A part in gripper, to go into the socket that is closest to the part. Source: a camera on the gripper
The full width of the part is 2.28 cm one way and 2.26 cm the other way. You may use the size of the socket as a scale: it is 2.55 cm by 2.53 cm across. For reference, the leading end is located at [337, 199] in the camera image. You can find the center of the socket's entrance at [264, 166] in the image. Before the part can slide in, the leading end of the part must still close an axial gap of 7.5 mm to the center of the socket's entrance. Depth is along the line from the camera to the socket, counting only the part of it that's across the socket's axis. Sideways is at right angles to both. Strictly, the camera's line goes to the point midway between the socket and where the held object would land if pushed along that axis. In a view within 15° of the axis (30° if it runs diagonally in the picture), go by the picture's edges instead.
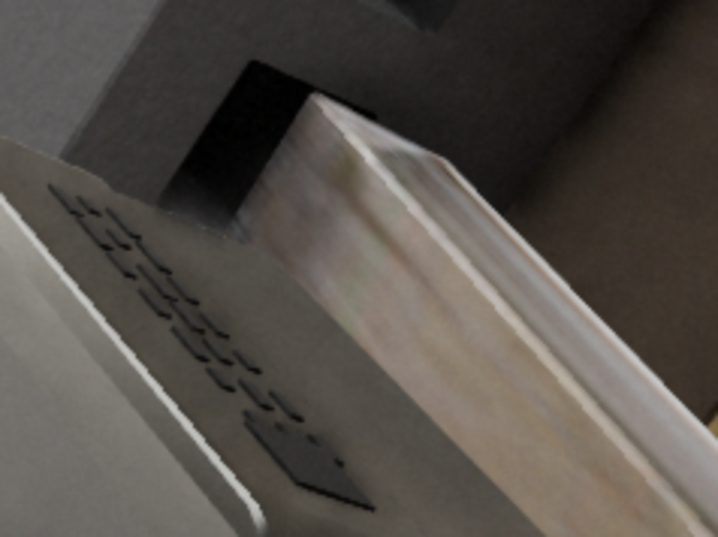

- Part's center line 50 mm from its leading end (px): [466, 357]
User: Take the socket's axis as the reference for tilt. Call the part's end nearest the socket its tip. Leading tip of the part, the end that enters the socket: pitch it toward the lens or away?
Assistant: Toward the lens
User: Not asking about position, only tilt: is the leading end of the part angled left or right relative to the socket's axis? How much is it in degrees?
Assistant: Right, 3 degrees
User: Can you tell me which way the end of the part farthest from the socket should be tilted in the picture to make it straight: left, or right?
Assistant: Right
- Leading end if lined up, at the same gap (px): [292, 195]
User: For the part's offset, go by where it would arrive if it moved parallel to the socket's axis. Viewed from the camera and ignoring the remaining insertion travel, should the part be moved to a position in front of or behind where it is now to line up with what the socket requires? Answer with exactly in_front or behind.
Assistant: in_front
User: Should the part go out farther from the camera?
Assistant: No
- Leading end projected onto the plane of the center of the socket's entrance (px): [308, 170]
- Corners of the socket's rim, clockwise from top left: [251, 57], [380, 116], [276, 267], [145, 217]
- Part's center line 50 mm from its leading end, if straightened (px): [560, 421]
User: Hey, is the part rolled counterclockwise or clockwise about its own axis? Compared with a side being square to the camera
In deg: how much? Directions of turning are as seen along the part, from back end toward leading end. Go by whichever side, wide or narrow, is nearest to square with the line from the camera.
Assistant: Counterclockwise, 21 degrees
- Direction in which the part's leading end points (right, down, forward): [-0.14, -0.32, 0.94]
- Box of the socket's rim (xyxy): [145, 57, 380, 267]
